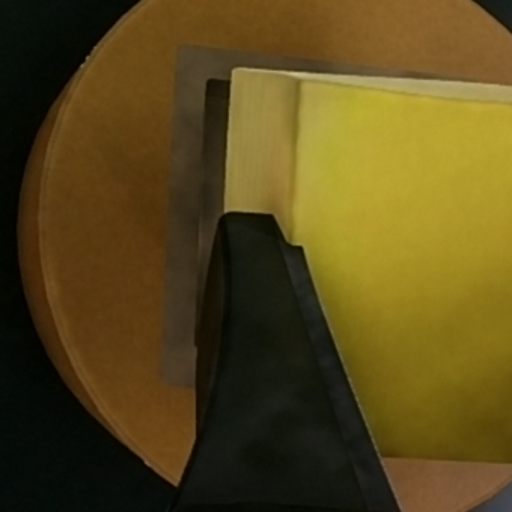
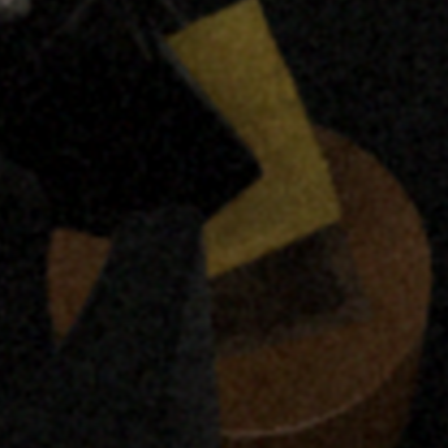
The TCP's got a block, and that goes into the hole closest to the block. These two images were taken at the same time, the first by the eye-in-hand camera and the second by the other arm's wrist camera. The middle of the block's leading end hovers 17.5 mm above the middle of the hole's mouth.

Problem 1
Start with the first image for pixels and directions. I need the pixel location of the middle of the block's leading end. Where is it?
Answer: [360, 214]
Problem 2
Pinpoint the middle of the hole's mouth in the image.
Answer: [329, 223]
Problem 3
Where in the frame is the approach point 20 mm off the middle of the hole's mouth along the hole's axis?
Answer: [386, 216]
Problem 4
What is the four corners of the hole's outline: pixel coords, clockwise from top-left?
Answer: [204, 78], [453, 101], [459, 375], [194, 354]
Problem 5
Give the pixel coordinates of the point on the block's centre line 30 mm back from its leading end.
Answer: [449, 271]
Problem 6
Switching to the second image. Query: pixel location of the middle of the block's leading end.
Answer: [238, 194]
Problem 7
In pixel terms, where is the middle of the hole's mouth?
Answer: [240, 255]
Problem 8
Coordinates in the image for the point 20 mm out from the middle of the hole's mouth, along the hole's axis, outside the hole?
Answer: [240, 195]
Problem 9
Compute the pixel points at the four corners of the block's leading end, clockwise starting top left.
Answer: [139, 170], [287, 105], [345, 219], [183, 292]
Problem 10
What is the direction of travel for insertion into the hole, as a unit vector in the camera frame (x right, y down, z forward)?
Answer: [-0.02, 0.78, 0.62]
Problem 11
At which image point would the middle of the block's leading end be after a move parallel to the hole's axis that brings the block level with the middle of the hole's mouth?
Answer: [237, 246]
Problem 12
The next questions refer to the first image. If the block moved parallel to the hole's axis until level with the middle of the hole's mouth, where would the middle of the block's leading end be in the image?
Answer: [313, 220]
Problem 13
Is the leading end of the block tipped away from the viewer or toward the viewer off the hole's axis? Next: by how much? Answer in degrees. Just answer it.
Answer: away, 7.2 deg
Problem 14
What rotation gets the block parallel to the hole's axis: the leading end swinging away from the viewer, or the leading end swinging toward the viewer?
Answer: toward
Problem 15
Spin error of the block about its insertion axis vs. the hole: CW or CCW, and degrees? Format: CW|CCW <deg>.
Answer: CCW 1.8
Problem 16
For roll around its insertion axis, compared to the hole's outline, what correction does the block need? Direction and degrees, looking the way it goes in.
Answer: Clockwise 1.8°
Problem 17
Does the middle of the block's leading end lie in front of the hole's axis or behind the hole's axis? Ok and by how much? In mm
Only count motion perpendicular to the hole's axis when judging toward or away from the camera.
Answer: in front, 2 mm
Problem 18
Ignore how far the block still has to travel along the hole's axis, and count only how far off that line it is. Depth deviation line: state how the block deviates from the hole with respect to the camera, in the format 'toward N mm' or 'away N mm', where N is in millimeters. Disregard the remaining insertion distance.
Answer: toward 2 mm
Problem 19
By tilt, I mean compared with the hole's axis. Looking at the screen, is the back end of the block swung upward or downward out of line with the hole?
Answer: downward
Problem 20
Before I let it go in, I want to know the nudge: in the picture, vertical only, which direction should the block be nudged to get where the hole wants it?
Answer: Down
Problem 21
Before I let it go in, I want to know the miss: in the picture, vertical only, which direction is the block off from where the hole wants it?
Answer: Up
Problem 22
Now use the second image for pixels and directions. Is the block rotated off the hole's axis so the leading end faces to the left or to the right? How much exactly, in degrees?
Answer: right, 14.3 deg
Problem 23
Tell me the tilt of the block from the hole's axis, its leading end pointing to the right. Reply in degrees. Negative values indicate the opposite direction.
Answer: 14.3
